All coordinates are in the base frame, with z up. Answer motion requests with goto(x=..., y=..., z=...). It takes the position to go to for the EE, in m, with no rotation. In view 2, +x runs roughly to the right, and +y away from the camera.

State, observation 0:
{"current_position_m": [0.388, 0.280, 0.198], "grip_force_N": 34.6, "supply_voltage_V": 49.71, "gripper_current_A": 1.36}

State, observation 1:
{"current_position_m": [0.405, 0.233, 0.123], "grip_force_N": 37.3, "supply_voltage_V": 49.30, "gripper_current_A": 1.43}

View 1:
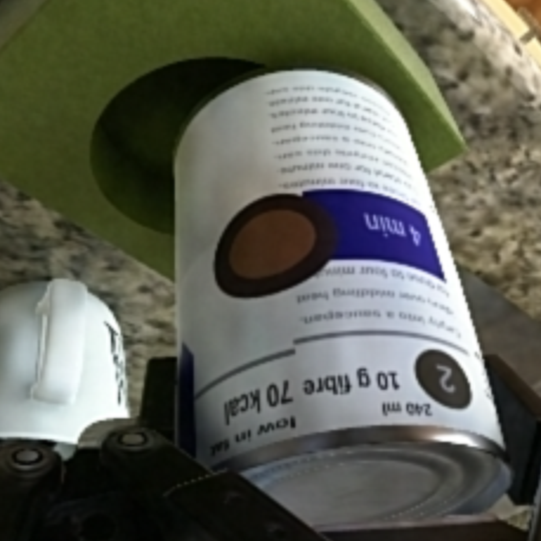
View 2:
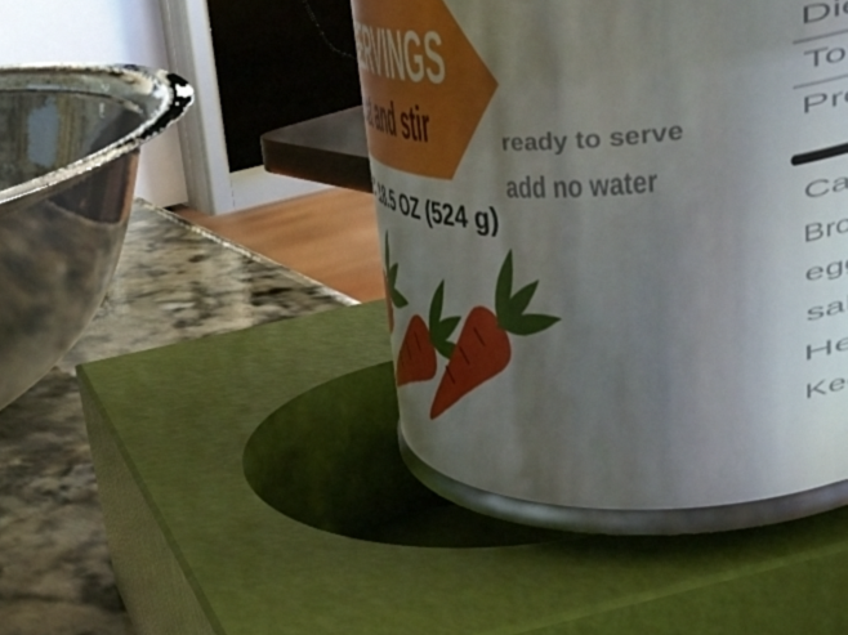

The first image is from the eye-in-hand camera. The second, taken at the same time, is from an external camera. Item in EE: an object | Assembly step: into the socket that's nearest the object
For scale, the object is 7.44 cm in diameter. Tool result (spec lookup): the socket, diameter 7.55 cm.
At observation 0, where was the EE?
[0.388, 0.280, 0.198]

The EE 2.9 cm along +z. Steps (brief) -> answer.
Now at [0.405, 0.233, 0.123]
Move by [0.000, 0.000, 0.029]
x: 0.405 + 0.000 = 0.405
y: 0.233 + 0.000 = 0.233
z: 0.123 + 0.029 = 0.152
Final answer: goto(x=0.405, y=0.233, z=0.152)

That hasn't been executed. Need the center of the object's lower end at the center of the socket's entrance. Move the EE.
goto(x=0.381, y=0.242, z=0.119)
